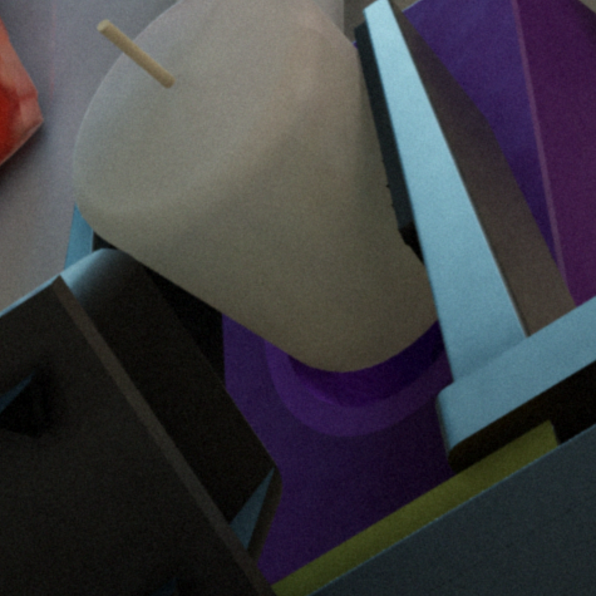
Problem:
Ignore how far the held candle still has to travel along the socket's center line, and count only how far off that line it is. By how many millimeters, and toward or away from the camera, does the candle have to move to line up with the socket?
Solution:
6.3 mm away from the camera.
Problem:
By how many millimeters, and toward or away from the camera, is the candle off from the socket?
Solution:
6.3 mm toward the camera.
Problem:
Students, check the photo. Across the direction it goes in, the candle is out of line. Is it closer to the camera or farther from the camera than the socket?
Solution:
Closer
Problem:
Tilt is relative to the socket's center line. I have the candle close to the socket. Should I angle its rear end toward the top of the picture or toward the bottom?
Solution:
Bottom
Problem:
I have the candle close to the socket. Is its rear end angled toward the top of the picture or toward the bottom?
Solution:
Top
